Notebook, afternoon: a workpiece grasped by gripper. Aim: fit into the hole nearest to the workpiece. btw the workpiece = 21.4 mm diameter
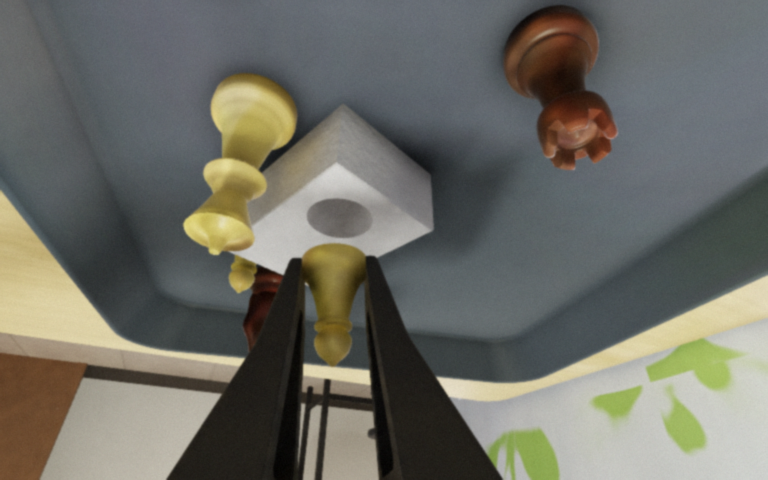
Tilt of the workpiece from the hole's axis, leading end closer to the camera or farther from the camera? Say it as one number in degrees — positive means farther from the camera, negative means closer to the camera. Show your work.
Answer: Leading end at (334,260)
30 mm back along its center line: (333,351)
If it were straight, that would be at (325,351)
The difference has a component of 0.4 px closer to the camera
At about 1.15 px/mm, that's 0.4 / 1.15 = 0.3 mm
Its back end leans asin(0.3 / 30) = 1° that way, so its leading end points farther from the camera
So: +1
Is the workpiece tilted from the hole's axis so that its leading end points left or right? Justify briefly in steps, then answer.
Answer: Leading end at (334,260)
30 mm back along its center line: (333,351)
If it were straight, that would be at (325,351)
The difference has a component of 7.5 px right
At about 3.55 px/mm, that's 7.5 / 3.55 = 2.1 mm
Its back end leans asin(2.1 / 30) = 4° that way, so its leading end points left
So: Left
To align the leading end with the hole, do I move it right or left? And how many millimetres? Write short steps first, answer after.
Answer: Leading end at (334,260), hole at (339,219)
Gap along the axis ≈ 16.6 mm
Pushed straight in, it lands at (338,219)
Its miss has a component of 1.0 px left
Scale that way ≈ 2.9 px/mm
Offset = 1.0 / 2.9 = 0.3 mm
So: Right, 0.3 mm
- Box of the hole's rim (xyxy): [306, 198, 372, 238]
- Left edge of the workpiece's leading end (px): (301,259)
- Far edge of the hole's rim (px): (338,237)
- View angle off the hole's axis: 54°
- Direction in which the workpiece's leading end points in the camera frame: [-0.05, -0.83, 0.56]
